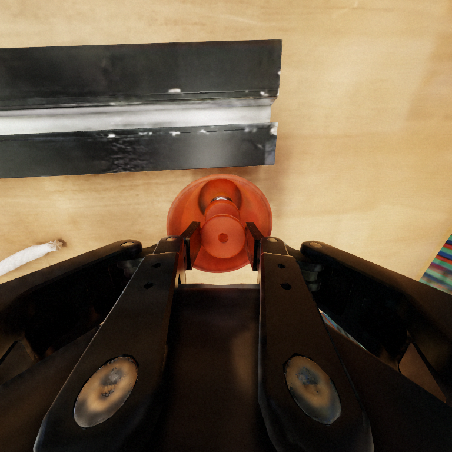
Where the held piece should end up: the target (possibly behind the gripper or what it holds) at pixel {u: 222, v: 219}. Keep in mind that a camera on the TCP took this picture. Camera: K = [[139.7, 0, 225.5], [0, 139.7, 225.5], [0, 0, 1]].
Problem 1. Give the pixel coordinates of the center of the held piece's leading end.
(223, 234)
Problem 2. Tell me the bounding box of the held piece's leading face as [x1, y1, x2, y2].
[202, 213, 244, 254]
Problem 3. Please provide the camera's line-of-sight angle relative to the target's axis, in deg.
21
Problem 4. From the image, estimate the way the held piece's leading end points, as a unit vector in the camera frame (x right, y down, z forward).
[0.00, -0.28, 0.96]
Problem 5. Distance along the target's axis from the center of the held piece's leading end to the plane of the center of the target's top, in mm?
Unclear at this size: about 17 to 33 mm. A closer look would help.
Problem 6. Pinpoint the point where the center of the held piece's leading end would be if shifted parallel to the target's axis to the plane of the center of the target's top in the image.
(222, 223)
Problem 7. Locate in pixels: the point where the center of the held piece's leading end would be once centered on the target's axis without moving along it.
(223, 230)
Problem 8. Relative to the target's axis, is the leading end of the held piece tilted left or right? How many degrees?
2° right
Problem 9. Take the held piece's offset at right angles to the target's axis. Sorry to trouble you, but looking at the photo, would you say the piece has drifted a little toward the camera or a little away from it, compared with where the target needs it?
away
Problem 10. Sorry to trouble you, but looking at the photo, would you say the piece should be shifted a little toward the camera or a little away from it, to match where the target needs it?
toward
